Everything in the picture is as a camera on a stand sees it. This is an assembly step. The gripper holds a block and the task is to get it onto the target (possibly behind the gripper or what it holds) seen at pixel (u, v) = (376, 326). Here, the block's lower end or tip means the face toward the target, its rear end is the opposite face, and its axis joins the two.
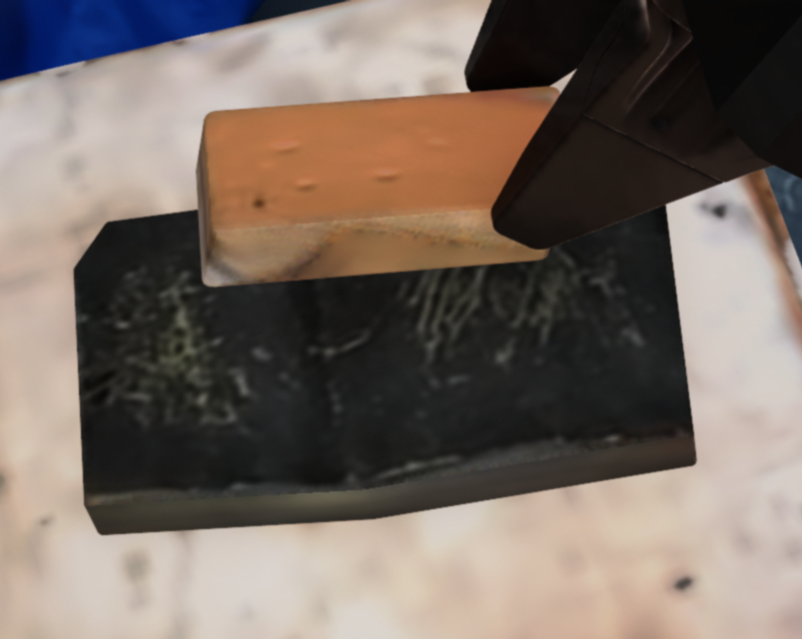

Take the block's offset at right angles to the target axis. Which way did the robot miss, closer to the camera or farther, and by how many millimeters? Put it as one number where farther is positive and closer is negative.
+9 mm
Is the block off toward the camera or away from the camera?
away from the camera
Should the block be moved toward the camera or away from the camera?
toward the camera
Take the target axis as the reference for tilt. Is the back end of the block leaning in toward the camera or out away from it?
away
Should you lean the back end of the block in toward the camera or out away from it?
toward
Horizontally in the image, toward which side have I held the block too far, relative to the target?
The right.
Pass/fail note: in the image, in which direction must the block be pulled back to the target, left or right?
Left
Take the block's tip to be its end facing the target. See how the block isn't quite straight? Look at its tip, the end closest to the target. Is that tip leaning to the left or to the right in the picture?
Left
